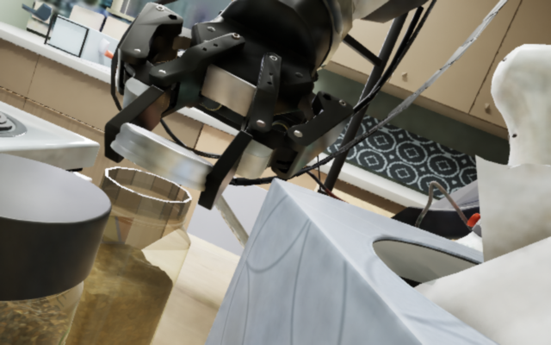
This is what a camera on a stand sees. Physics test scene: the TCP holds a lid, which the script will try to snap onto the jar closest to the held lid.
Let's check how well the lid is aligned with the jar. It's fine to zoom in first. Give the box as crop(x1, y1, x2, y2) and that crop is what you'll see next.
crop(60, 100, 220, 260)
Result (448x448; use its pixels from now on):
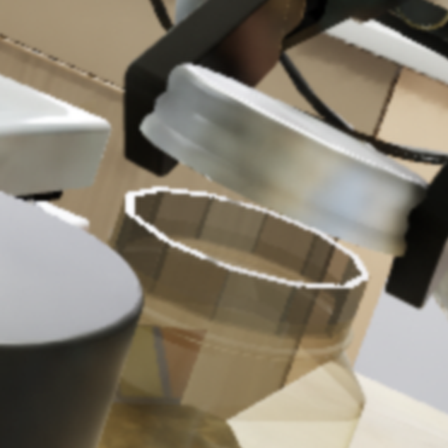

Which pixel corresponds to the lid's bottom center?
(278,191)

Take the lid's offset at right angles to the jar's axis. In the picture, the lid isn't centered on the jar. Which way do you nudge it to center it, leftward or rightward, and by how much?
Leftward, 1.7 mm

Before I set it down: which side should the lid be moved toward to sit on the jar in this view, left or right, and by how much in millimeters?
Left, 1.7 millimeters

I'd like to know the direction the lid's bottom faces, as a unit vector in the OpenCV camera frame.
[-0.45, 0.89, 0.00]

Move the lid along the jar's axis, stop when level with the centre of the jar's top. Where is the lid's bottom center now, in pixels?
(261,237)

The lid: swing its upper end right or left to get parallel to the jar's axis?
Left

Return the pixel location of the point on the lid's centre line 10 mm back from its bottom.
(307,134)

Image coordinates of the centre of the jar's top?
(250,236)

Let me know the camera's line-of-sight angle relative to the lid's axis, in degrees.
83

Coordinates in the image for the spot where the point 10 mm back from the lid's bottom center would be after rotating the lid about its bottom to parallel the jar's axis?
(299,132)
